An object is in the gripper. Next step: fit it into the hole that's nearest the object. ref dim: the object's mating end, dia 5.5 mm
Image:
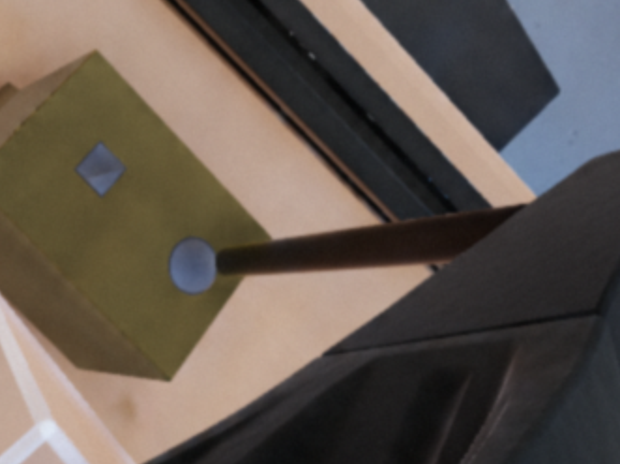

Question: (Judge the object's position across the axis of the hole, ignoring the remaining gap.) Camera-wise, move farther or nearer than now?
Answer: Nearer
